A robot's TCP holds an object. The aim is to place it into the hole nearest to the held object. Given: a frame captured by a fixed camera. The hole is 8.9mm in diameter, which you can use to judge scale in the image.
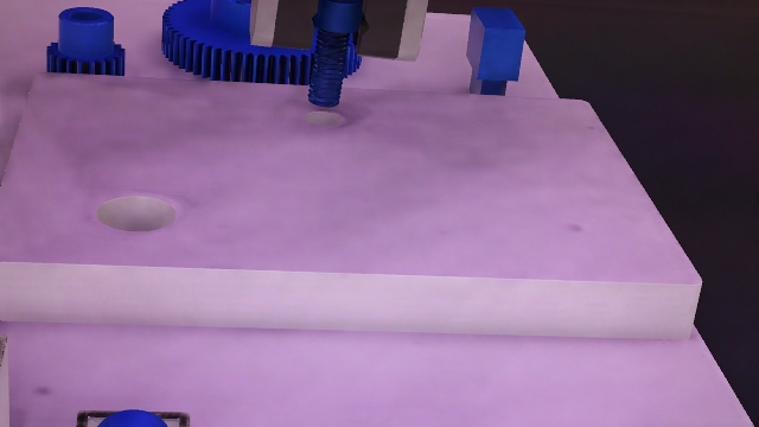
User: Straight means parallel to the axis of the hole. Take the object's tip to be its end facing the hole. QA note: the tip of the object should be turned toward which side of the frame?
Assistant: Right

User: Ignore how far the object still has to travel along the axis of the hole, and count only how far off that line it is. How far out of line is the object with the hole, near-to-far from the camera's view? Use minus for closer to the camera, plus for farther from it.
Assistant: -3.6 mm

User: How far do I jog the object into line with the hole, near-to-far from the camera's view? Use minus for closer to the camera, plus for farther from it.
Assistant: +3.6 mm
